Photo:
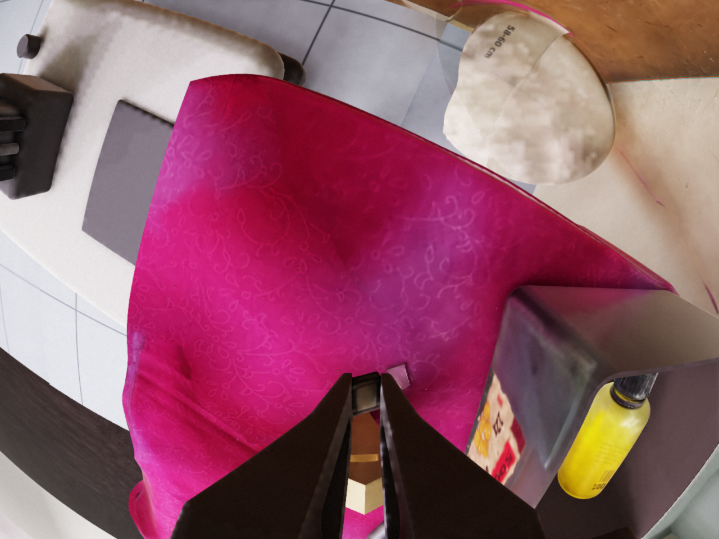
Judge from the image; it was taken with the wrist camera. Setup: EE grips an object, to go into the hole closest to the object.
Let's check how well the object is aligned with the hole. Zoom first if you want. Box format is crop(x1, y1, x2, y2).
crop(300, 340, 470, 510)
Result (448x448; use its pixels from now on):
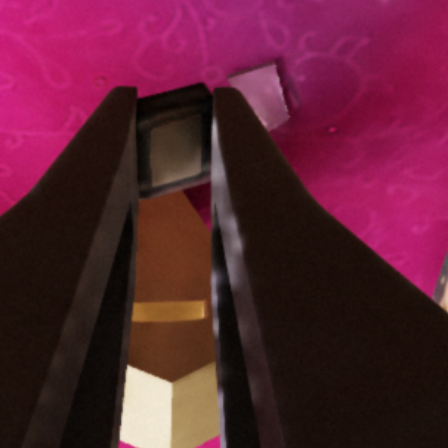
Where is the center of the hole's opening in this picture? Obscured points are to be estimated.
(166, 311)
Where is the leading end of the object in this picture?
(171, 185)
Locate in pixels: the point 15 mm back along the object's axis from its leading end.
(171, 102)
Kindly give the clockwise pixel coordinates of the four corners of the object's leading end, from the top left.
(130, 189), (204, 168), (213, 182), (137, 203)
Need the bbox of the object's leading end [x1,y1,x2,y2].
[130, 168, 213, 203]
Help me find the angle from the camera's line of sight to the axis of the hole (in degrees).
40°
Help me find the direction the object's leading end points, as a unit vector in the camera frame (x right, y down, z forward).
[0.01, 0.92, 0.39]
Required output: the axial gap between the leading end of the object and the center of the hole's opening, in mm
28.6 mm
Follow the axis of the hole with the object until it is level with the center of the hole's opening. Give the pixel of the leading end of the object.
(169, 320)
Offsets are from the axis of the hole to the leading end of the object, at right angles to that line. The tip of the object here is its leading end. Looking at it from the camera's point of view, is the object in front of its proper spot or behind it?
front
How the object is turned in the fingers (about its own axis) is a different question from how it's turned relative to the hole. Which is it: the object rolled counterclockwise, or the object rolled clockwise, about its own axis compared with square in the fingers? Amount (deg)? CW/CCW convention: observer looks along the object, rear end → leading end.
counterclockwise, 23°
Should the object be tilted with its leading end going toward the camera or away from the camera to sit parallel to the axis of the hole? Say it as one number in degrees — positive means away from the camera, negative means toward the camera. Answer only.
-4
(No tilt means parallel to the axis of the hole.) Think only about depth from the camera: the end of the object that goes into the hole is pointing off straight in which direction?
Away from the camera
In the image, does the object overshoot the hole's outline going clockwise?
No.
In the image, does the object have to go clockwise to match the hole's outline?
Yes.
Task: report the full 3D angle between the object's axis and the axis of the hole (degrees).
4°
